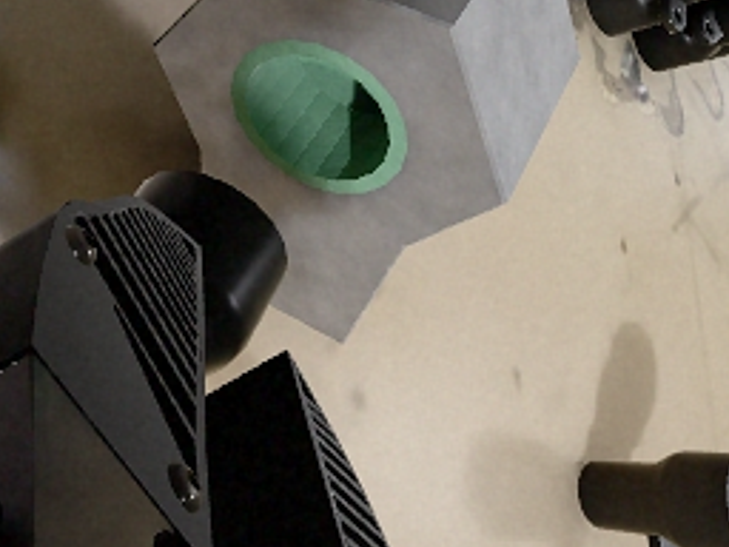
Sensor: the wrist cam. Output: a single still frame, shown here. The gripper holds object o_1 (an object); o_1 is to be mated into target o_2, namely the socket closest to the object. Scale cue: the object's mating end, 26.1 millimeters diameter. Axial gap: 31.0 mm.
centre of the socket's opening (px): (314, 119)
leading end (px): (208, 235)
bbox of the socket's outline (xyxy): [244, 55, 390, 180]
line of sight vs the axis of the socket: 47°
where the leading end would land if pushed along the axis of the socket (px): (297, 118)
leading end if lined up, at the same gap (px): (226, 238)

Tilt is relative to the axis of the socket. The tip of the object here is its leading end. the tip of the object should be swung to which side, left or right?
right

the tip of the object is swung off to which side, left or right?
left

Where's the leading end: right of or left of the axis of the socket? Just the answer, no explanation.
left

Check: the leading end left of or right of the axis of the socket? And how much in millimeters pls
left, 3 mm

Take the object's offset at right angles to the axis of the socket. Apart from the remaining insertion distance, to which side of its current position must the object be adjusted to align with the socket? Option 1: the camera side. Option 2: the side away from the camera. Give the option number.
1

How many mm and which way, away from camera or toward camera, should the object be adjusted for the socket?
2 mm toward the camera.
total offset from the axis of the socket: 3 mm
